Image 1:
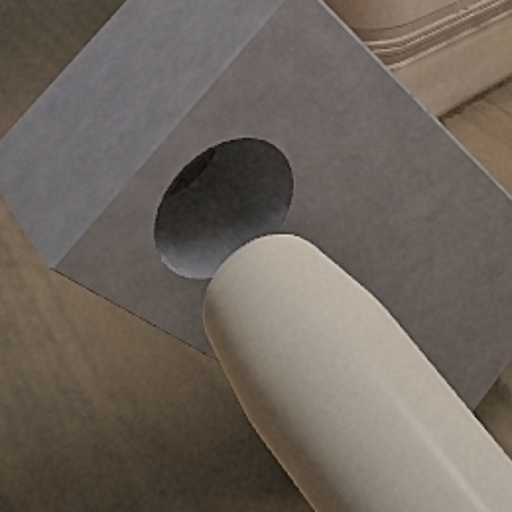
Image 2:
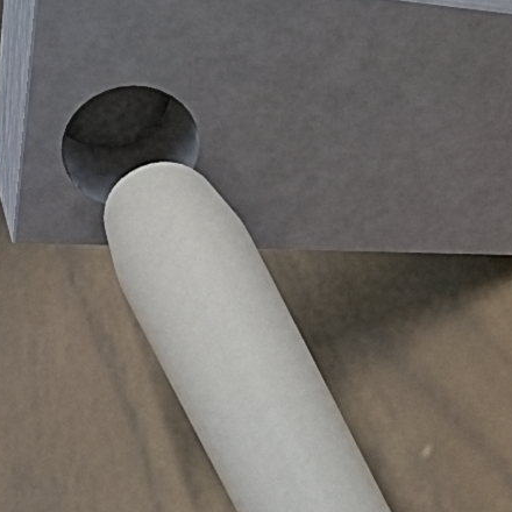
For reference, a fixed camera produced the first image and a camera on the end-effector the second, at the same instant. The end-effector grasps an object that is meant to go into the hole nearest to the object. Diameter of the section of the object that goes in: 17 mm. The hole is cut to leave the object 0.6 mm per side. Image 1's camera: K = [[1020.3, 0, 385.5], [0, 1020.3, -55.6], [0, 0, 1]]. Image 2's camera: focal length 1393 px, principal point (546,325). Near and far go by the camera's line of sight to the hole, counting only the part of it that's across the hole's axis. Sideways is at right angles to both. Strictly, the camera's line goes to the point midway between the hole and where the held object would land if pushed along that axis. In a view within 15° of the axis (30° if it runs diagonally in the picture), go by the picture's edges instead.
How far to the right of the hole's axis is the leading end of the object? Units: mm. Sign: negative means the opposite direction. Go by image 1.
-3.1
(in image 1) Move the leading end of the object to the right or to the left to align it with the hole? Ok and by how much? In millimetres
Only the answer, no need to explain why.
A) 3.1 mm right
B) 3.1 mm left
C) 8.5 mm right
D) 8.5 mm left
A
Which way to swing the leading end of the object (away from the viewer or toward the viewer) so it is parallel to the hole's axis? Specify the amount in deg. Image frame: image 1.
5° away
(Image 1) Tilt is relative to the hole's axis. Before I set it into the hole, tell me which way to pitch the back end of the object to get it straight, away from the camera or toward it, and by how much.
Toward the camera by 5°
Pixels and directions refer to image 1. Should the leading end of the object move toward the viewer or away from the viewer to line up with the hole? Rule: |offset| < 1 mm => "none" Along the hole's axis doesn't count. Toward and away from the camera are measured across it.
toward
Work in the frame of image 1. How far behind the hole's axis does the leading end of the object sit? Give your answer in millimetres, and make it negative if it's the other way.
+2.3
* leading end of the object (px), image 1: (250,276)
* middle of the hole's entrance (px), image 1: (226,208)
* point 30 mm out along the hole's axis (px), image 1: (375,365)
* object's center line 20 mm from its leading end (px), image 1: (350,404)
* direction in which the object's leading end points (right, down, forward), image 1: [-0.58, -0.40, 0.71]
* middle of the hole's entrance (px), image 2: (131,147)
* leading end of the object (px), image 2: (154,199)
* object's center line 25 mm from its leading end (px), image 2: (210,310)
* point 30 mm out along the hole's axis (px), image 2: (180,261)
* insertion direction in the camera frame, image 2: [-0.41, -0.55, 0.73]
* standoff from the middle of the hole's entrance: 8.2 mm
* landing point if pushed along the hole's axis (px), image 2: (142,170)
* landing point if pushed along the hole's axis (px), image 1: (216,238)
